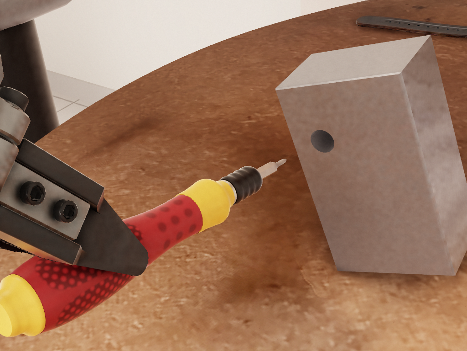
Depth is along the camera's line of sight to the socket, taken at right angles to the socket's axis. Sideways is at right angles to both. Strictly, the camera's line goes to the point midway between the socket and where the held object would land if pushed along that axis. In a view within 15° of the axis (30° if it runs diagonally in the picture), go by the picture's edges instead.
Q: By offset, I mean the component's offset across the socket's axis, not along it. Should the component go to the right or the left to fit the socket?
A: It should go to the right.

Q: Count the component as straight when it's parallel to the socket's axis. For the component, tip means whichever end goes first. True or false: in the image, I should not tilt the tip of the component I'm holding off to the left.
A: False

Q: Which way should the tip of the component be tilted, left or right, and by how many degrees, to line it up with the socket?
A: Left, 13 degrees

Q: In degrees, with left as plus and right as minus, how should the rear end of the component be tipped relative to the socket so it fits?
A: -13°

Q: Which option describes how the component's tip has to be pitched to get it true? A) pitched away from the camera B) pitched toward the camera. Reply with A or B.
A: B
